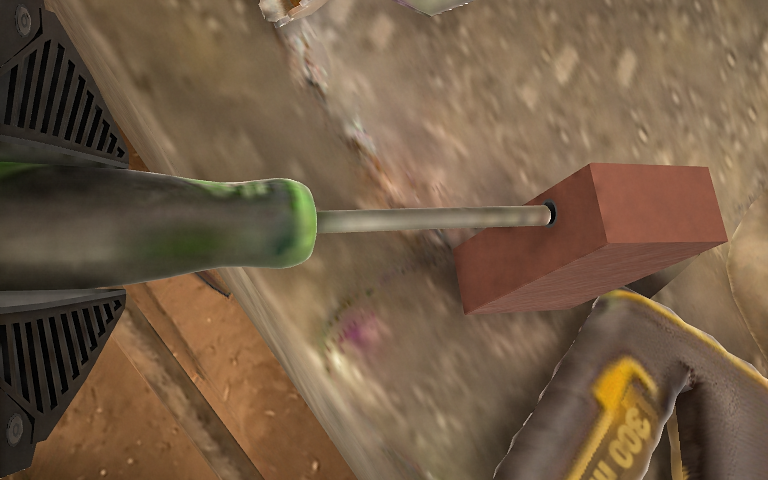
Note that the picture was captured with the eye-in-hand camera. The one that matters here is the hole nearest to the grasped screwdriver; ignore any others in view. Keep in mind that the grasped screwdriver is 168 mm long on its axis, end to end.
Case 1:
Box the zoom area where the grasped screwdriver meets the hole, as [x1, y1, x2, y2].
[430, 150, 610, 330]
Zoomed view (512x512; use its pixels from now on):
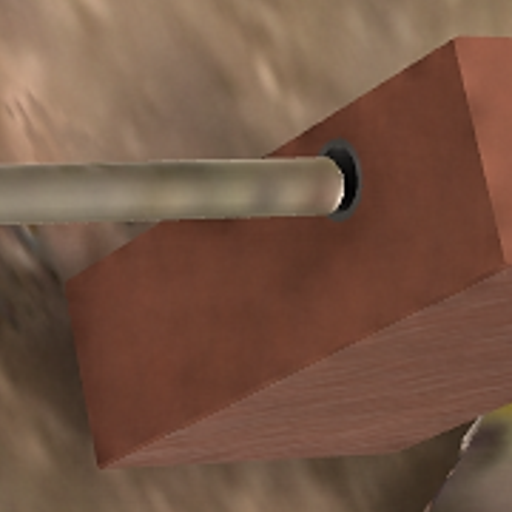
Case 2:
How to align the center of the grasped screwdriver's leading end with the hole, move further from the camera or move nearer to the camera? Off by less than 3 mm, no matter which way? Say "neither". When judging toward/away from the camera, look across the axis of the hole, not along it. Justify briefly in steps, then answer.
Leading end at (332, 186), hole at (337, 179)
Gap along the axis ≈ 5.3 mm
Pushed straight in, it lands at (376, 186)
Its miss has a component of 38.5 px nearer to the camera
Scale that way ≈ 6.29 px/mm
Offset = 38.5 / 6.29 = 6.1 mm
=> further
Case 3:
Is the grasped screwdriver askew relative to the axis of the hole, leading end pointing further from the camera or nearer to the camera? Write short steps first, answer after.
Leading end at (332, 186)
30 mm back along its center line: (57, 186)
If it were straight, that would be at (68, 185)
The difference has a component of 12.5 px further from the camera
At about 5.67 px/mm, that's 12.5 / 5.67 = 2.2 mm
Its back end leans asin(2.2 / 30) = 4° that way, so its leading end points nearer to the camera
=> nearer
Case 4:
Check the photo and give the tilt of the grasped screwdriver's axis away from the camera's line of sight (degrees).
57
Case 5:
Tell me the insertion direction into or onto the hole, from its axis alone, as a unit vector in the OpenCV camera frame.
[0.89, -0.01, 0.46]
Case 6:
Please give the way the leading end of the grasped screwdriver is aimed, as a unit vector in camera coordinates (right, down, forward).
[0.92, -0.01, 0.39]
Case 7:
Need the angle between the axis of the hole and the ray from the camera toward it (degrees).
53
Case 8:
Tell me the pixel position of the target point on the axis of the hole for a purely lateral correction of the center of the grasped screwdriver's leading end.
(294, 179)
